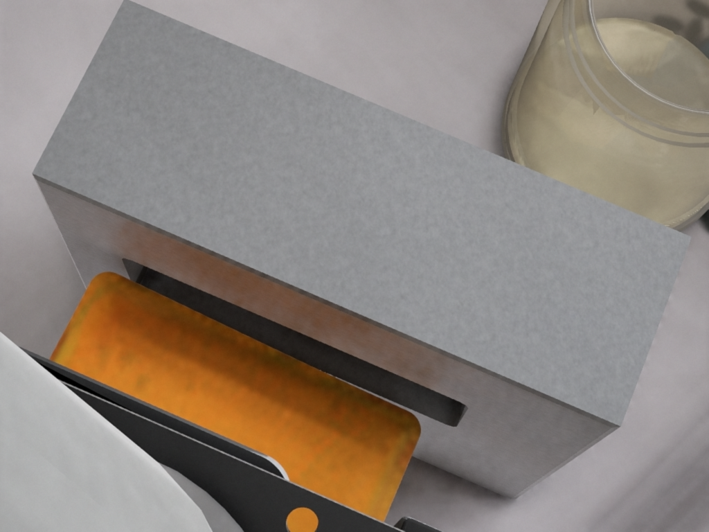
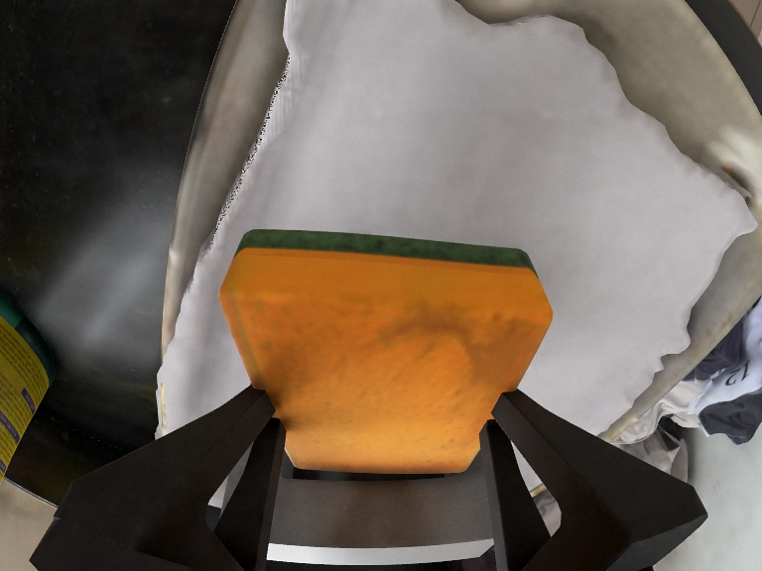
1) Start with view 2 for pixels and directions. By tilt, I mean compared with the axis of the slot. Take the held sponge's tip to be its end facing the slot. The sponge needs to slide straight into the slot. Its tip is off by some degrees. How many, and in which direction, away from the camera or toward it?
7 degrees, away from the camera.
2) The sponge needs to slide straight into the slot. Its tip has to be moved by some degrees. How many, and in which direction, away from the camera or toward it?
7 degrees, toward the camera.
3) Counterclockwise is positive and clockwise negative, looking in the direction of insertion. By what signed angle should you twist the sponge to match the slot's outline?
+2°
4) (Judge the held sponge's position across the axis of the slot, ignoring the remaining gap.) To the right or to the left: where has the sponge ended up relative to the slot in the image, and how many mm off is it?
To the right, 5.4 mm
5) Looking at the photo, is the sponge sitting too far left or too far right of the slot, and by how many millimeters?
Too far right, 5.4 mm
